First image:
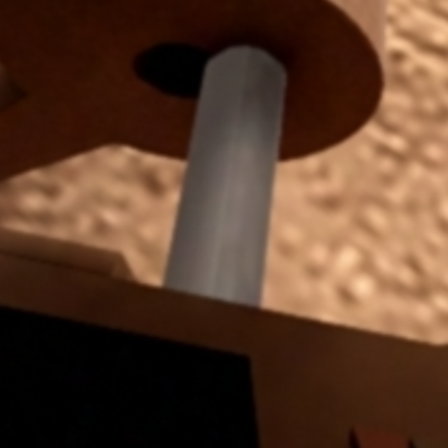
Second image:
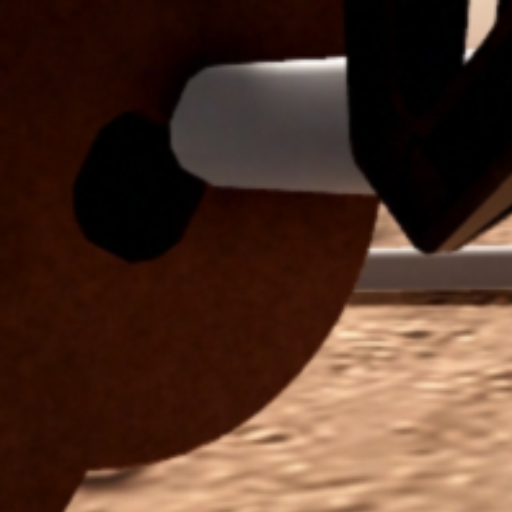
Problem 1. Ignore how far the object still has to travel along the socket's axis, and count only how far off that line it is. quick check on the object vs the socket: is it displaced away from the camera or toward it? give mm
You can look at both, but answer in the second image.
away from the camera, 6.7 mm
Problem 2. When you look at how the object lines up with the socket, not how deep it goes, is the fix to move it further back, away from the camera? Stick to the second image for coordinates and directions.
No
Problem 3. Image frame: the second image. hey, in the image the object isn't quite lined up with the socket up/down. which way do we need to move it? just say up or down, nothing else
down
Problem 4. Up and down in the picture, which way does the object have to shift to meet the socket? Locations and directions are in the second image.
Down
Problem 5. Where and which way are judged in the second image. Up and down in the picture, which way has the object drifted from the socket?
Up
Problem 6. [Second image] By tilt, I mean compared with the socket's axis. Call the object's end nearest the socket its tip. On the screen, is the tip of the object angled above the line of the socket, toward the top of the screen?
No
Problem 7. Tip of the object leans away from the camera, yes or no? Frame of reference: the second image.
Yes
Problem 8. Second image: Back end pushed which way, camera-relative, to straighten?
Away from the camera.
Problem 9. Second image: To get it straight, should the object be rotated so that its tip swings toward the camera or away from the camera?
Toward the camera
